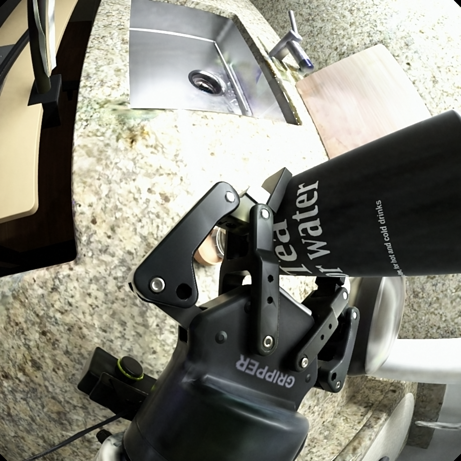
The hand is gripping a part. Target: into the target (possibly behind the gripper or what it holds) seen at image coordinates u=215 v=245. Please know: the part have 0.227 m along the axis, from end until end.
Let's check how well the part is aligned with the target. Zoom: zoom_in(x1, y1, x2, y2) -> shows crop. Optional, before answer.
zoom_in(150, 150, 340, 340)
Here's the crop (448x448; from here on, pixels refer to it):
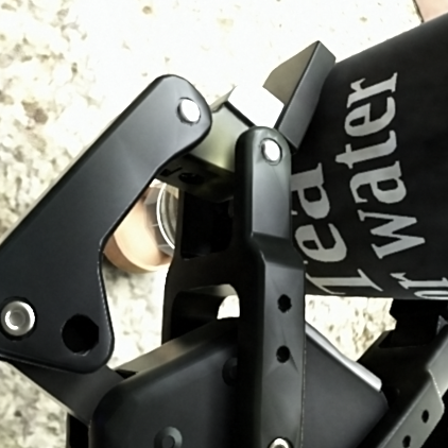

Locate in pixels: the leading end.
(182, 215)

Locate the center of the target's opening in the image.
(154, 226)

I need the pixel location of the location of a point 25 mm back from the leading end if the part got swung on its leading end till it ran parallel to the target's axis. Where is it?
(210, 205)

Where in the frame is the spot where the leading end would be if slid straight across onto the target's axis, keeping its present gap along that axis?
(181, 216)

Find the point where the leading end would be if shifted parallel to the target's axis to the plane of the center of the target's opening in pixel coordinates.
(155, 225)

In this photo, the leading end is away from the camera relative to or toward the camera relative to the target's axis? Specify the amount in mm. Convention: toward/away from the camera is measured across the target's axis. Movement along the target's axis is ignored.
1 mm away

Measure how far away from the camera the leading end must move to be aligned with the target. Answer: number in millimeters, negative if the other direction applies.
-1

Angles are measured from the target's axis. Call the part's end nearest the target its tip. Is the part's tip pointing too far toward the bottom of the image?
No

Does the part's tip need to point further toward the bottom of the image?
Yes

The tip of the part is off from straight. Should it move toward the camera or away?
toward

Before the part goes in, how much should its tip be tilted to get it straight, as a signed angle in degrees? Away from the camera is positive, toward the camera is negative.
-3°
